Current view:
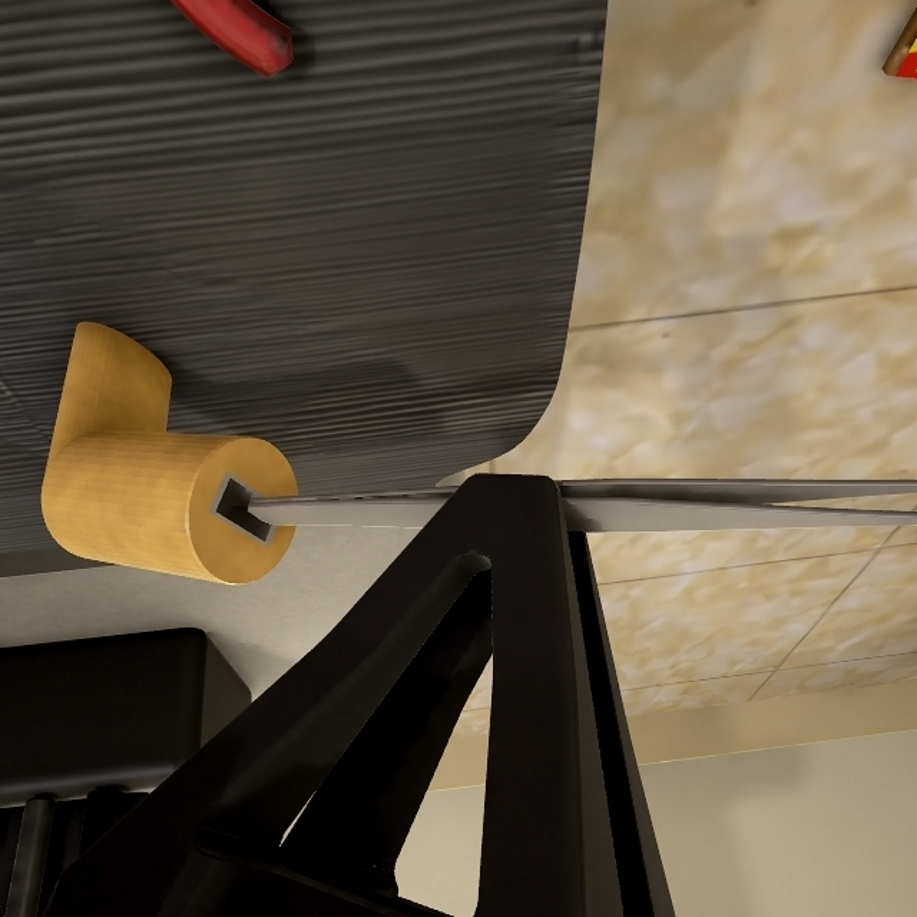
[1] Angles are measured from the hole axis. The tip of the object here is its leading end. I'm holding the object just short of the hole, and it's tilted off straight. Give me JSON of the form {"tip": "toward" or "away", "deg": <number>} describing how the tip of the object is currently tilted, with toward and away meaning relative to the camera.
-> {"tip": "toward", "deg": 3}
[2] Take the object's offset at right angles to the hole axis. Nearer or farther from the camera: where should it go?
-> nearer
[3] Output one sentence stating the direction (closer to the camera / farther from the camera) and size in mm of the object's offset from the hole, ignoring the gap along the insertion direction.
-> The object is 1.6 mm farther from the camera.
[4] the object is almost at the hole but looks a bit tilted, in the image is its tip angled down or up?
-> its tip is angled down.
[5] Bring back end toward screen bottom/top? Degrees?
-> Toward screen bottom, 6°
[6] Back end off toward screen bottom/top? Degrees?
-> Toward screen top, 6°
